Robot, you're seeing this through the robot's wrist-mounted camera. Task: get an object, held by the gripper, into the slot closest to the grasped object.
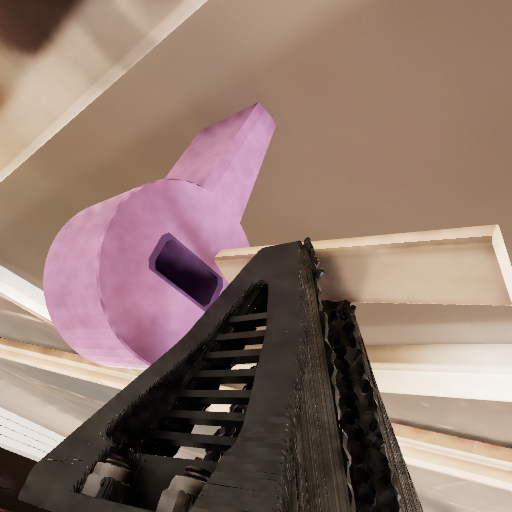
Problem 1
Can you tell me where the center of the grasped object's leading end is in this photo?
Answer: [232, 275]

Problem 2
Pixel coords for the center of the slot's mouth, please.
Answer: [188, 273]

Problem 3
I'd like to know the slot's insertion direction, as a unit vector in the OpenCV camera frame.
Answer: [-0.71, 0.12, 0.69]

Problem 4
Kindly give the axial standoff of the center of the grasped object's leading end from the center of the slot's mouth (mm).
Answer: 8.0 mm

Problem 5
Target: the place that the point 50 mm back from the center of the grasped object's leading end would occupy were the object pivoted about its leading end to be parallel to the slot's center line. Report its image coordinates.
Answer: [369, 257]

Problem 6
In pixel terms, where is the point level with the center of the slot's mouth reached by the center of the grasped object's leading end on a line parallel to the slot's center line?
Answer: [216, 277]

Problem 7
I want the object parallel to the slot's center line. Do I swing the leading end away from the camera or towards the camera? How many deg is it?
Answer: 0 degrees

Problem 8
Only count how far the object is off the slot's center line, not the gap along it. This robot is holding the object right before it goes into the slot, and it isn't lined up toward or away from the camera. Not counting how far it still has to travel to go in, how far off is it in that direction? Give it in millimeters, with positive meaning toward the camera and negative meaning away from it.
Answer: -11.2 mm

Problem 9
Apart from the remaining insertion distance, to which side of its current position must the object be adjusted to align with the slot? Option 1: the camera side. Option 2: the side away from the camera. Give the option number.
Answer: 1

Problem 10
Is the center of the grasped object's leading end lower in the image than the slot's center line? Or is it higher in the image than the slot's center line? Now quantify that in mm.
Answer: lower, 2.5 mm

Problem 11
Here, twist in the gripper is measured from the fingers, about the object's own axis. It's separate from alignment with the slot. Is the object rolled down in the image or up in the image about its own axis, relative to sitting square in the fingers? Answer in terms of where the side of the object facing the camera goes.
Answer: up

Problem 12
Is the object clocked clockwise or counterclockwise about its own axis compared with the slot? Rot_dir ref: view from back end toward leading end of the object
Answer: clockwise

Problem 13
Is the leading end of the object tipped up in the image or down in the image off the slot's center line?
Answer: up

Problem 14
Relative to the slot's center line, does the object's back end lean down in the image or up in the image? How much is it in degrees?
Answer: down, 4 degrees
